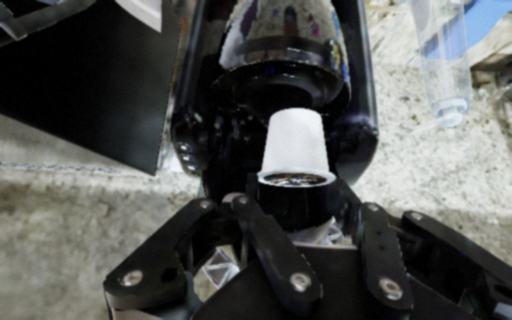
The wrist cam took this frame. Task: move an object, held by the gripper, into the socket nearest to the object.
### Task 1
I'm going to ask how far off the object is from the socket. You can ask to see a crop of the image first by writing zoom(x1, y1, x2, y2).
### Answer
zoom(200, 60, 370, 230)
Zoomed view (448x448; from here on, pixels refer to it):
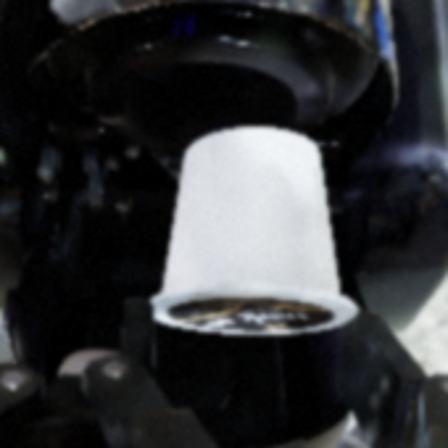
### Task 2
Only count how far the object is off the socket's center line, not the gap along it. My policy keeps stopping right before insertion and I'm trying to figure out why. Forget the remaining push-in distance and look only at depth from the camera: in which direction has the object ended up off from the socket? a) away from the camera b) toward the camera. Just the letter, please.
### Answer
a
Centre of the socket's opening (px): (206, 110)
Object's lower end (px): (251, 159)
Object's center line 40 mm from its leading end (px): (249, 304)
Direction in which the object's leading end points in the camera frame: [0.05, -0.96, 0.27]
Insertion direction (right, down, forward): [0.06, -0.97, 0.24]
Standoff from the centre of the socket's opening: 10 mm
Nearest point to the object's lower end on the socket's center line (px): (204, 145)
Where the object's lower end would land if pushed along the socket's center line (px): (252, 125)
